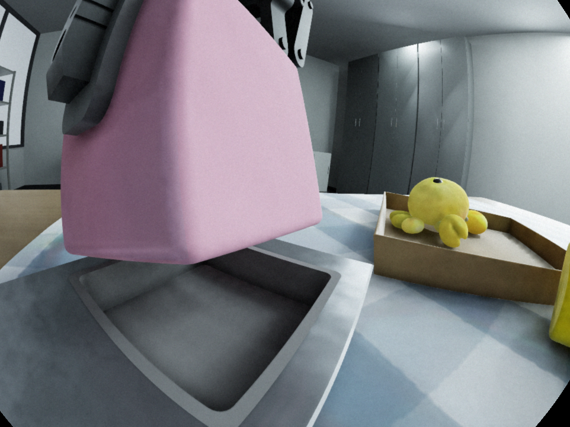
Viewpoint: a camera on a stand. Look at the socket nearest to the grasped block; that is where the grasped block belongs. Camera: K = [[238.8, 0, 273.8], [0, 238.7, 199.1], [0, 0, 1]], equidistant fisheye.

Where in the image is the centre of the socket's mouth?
(206, 283)
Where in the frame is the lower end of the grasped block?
(193, 242)
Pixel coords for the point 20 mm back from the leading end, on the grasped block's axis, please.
(185, 158)
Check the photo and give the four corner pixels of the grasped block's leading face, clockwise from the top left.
(64, 255), (194, 236), (324, 223), (190, 269)
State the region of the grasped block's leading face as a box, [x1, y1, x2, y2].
[64, 223, 324, 269]
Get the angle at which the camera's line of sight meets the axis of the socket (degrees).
57°
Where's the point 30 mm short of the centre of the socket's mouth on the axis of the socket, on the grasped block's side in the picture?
(207, 161)
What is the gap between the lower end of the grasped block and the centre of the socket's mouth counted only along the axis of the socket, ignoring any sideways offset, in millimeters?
11 mm
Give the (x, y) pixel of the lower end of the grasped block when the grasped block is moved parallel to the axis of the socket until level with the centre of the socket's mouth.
(195, 283)
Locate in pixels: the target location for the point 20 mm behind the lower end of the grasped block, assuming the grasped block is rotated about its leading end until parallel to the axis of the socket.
(195, 154)
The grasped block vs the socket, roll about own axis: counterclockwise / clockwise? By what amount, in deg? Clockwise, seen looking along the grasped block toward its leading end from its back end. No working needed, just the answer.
counterclockwise, 3°
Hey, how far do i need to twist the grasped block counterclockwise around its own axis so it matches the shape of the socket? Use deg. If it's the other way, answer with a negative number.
-3
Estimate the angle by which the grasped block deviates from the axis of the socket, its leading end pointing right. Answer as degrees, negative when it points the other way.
7
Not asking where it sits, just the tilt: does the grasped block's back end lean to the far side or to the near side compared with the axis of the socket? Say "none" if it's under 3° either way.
far side
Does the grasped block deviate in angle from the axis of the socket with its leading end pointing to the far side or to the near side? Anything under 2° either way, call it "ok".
near side
